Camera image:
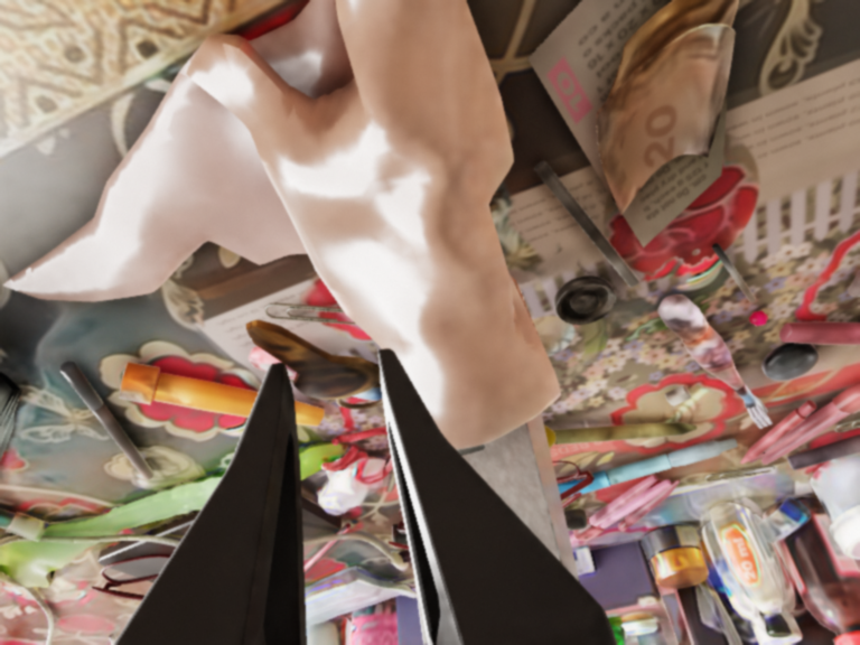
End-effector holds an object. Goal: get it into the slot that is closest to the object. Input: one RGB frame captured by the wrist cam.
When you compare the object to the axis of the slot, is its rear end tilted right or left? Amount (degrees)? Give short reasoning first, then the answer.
Leading end at (379, 404)
50 mm back along its center line: (267, 335)
If it were straight, that would be at (270, 334)
The difference has a component of 2.6 px left
At about 4.35 px/mm, that's 2.6 / 4.35 = 0.6 mm
Its rear end leans asin(0.6 / 50) = 1° that way, so its leading end points right
=> 1 deg left
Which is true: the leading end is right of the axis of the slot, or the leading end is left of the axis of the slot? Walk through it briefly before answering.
Leading end at (379, 404), slot at (458, 452)
Gap along the axis ≈ 79.3 mm
Pushed straight in, it lands at (467, 460)
Its miss has a component of 9.0 px right
Scale that way ≈ 2.47 px/mm
Offset = 9.0 / 2.47 = 3.6 mm
=> right
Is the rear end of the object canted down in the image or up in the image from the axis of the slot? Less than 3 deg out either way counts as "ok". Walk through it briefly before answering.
Leading end at (379, 404)
50 mm back along its center line: (267, 335)
If it were straight, that would be at (270, 334)
The difference has a component of 0.0 px up in the image
At about 4.68 px/mm, that's 0.0 / 4.68 = 0.0 mm
Its rear end leans asin(0.0 / 50) = 0° that way
=> ok
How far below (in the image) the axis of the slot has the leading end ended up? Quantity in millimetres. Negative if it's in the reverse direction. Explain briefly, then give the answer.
Leading end at (379, 404), slot at (458, 452)
Gap along the axis ≈ 79.3 mm
Pushed straight in, it lands at (467, 460)
Its miss has a component of 8.5 px down in the image
Scale that way ≈ 2.6 px/mm
Offset = 8.5 / 2.6 = 3.3 mm
=> 3.3
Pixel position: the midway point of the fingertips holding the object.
(334, 371)
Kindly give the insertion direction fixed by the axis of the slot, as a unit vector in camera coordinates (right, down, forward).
[0.35, 0.39, 0.85]
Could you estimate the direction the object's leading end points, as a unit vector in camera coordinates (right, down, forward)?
[0.37, 0.39, 0.85]
